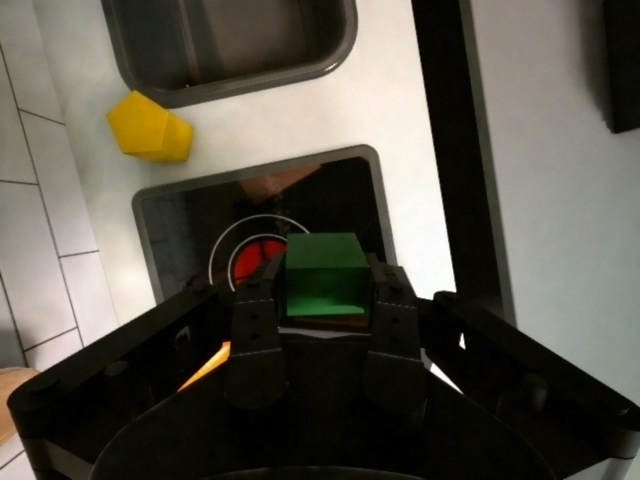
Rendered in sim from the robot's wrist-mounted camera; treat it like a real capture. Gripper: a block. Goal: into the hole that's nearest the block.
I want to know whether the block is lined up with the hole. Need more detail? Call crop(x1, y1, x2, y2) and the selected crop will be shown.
crop(210, 180, 460, 430)
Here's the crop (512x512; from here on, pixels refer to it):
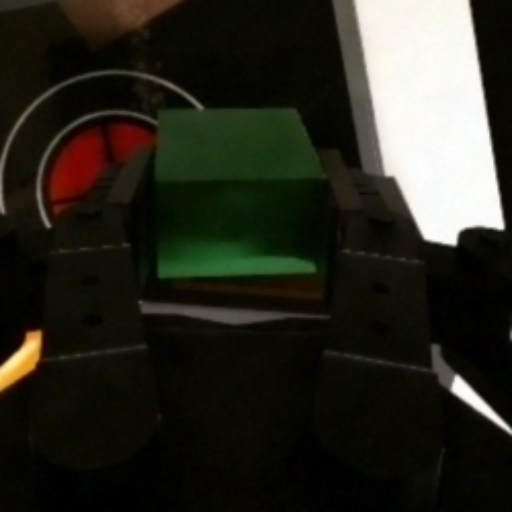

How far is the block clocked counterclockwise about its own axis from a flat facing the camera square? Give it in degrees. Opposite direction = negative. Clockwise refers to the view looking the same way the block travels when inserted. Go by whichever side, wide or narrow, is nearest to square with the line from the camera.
6

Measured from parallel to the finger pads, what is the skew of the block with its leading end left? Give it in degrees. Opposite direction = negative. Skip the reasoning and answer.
0

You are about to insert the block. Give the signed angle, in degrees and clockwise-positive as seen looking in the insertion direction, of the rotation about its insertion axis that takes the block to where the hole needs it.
+6°

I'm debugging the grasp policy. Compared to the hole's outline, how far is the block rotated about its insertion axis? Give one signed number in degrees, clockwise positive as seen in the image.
-6°

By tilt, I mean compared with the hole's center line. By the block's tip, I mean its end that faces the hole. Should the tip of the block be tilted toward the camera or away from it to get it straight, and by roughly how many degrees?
Toward the camera, 2°

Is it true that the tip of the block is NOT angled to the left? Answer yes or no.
yes

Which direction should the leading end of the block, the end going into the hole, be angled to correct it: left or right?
left

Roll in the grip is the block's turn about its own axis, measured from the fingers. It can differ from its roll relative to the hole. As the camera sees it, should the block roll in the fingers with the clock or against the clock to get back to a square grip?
with the clock

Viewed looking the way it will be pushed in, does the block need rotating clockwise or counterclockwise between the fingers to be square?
clockwise

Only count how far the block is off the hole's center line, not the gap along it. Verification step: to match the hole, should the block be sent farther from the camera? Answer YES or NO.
YES

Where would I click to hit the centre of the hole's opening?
[264, 239]

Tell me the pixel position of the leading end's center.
[231, 228]

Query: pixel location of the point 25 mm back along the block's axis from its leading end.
[233, 143]

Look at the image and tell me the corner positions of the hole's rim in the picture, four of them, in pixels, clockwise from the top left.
[195, 195], [329, 206], [351, 294], [183, 281]

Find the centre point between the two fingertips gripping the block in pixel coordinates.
[234, 190]

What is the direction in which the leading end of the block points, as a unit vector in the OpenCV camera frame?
[-0.02, 0.91, 0.42]

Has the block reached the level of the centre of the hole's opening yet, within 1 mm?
no

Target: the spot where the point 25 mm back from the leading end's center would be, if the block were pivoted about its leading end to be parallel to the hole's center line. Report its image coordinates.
[239, 142]

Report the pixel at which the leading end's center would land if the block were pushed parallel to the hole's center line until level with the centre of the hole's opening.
[229, 244]

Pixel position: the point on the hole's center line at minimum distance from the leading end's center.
[266, 224]
